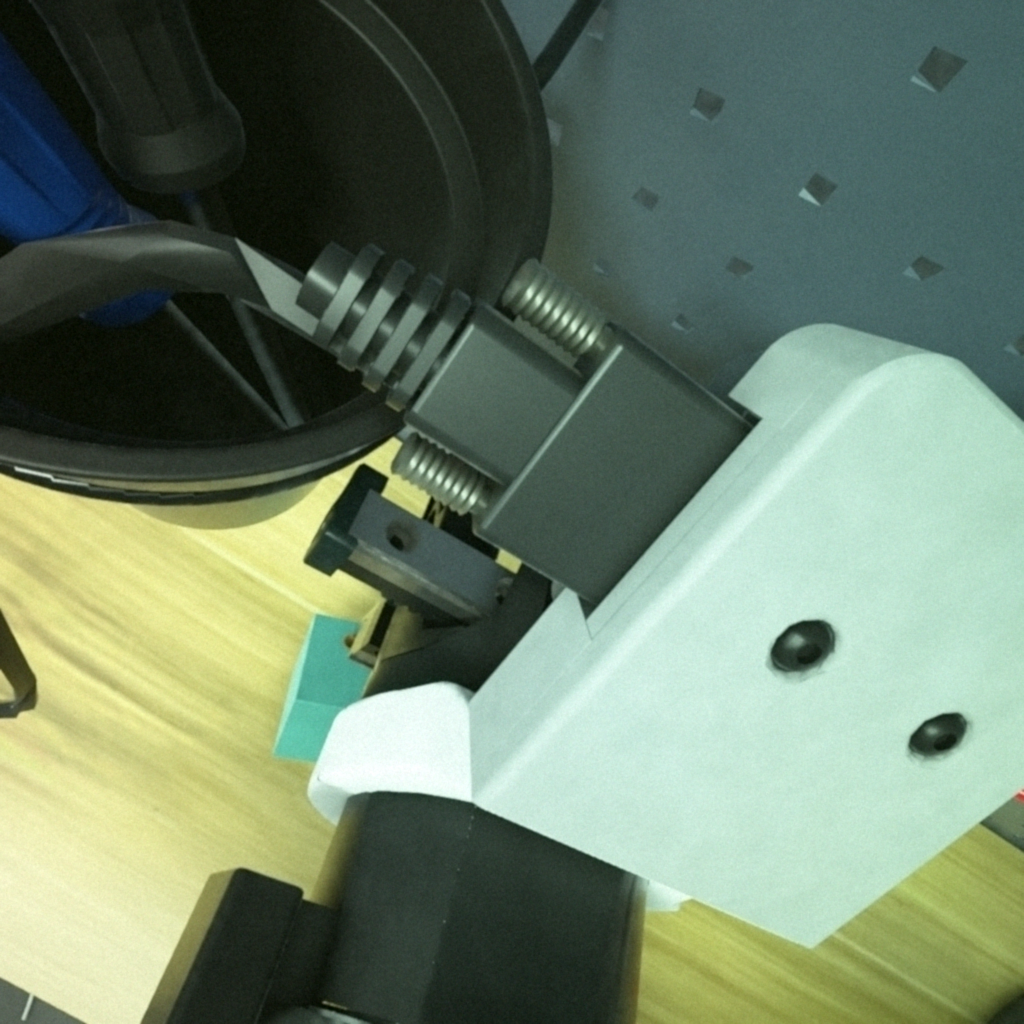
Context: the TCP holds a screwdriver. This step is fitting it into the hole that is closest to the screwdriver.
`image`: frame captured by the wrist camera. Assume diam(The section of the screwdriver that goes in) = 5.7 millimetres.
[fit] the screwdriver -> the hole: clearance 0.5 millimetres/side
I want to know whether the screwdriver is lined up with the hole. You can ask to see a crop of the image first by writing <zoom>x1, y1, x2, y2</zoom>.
<zoom>280, 580, 380, 680</zoom>
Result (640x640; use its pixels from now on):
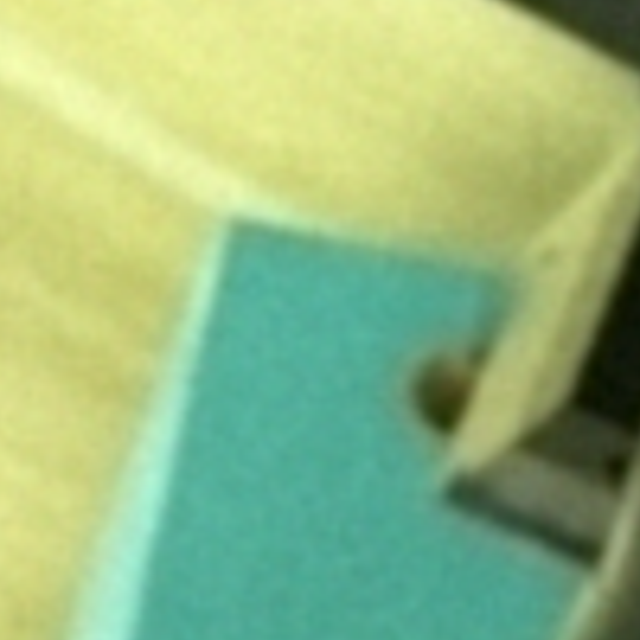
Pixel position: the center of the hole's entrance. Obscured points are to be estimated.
(463, 395)
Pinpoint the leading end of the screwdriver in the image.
(475, 355)
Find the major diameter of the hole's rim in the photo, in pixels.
104
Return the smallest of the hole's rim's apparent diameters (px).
87
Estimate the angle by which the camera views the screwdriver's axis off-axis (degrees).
33
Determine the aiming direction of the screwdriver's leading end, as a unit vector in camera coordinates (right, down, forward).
[-0.58, 0.51, 0.64]
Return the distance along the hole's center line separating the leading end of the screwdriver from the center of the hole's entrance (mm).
4
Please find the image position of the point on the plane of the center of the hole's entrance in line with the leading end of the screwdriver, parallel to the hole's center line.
(460, 387)
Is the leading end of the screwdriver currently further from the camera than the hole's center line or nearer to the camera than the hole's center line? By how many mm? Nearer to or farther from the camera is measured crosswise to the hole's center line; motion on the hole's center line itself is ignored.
0 mm
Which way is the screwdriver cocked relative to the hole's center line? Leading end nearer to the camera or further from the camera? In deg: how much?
Unclear from this view: somewhere between 1° nearer and 29° further. A closer look or another angle would help.
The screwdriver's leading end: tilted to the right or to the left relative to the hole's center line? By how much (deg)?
Can't tell exactly from this view: probably between 17° left and 13° right. A closer look or another angle would help.
